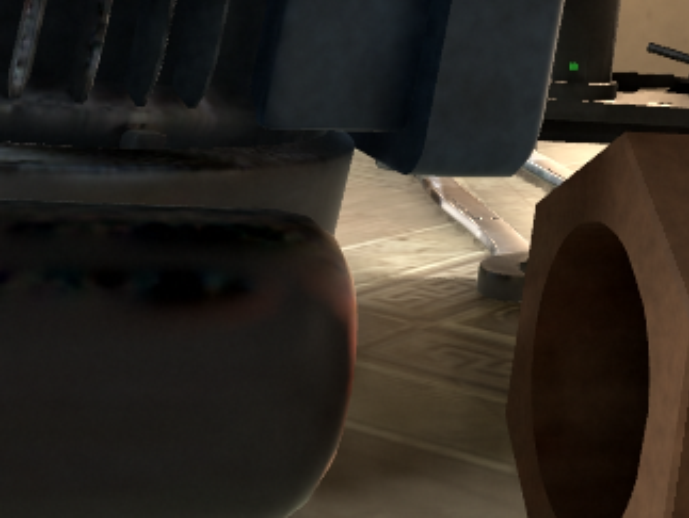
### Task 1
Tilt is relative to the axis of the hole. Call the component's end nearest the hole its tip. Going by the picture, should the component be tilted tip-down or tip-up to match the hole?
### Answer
tip-up
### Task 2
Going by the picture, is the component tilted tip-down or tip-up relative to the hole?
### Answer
tip-down
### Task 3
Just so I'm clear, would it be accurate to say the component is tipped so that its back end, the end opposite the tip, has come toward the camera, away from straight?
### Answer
Yes
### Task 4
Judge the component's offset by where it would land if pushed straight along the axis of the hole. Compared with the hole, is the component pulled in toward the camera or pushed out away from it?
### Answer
Pushed out
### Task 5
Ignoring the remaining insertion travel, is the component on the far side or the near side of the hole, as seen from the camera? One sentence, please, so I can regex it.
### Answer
It is on the far side.
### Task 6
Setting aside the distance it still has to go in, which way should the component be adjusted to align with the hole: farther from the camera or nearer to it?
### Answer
Nearer
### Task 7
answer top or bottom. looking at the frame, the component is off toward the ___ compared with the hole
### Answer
top
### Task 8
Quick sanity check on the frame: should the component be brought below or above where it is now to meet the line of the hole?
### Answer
Below
